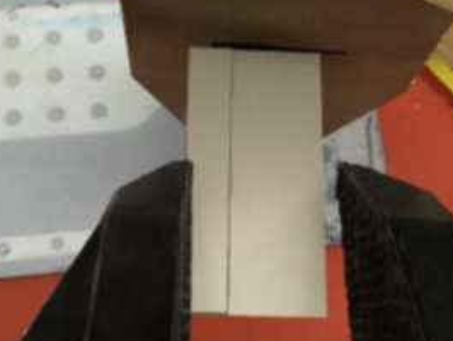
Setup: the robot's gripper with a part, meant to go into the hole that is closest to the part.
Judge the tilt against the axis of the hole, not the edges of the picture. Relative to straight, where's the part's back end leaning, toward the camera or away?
It's leaning toward the camera.
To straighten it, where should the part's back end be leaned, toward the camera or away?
It should be leaned away from the camera.
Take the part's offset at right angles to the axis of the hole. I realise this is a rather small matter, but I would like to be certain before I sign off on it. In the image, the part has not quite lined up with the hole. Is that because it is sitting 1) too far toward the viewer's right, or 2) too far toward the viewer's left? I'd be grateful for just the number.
2
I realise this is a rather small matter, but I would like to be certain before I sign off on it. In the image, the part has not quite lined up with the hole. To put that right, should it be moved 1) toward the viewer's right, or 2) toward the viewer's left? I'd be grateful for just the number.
1
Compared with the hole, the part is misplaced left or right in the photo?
Left
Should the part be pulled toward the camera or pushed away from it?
pushed
